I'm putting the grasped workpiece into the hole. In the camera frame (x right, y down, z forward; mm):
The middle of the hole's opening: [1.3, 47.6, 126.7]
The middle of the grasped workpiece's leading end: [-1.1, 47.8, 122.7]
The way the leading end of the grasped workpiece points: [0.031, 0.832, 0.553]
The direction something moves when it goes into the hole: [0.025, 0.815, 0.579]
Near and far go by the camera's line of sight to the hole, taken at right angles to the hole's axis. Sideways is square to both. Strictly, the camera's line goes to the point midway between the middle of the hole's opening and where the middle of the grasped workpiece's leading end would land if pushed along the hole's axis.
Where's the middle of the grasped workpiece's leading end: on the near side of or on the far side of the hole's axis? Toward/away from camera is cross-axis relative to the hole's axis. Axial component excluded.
near side
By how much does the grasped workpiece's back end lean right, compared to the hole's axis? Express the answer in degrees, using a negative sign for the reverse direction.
0
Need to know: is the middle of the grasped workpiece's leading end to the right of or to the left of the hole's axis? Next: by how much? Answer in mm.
2.5 mm left
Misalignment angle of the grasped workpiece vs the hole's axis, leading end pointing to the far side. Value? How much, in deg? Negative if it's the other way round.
-2
